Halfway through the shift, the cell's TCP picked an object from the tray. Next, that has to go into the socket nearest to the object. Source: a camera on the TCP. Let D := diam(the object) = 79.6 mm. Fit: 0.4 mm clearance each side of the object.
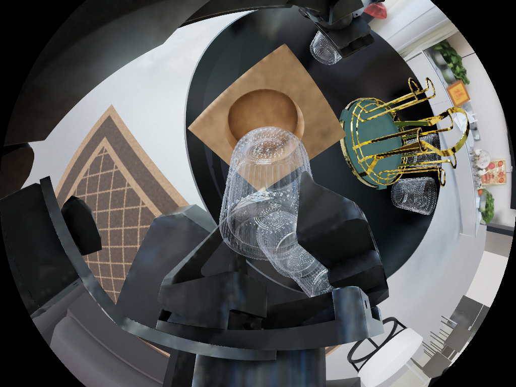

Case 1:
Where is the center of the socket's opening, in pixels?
(264, 128)
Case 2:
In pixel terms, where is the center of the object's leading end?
(269, 161)
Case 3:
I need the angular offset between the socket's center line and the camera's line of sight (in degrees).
20 degrees
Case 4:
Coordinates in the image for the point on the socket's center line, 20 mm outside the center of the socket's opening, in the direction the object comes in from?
(266, 135)
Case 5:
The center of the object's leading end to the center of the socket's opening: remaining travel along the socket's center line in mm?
Unclear from this far: roughly 0 to 12 mm. A closer look would settle it.
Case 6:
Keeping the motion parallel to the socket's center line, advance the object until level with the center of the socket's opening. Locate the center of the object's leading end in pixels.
(269, 157)
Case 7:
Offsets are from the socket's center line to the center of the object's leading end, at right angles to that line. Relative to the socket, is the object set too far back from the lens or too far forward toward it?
Too far back from the lens, 34 mm.
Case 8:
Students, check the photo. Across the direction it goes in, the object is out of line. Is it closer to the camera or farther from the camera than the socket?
Farther
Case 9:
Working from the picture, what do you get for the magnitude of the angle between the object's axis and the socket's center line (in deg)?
5 degrees
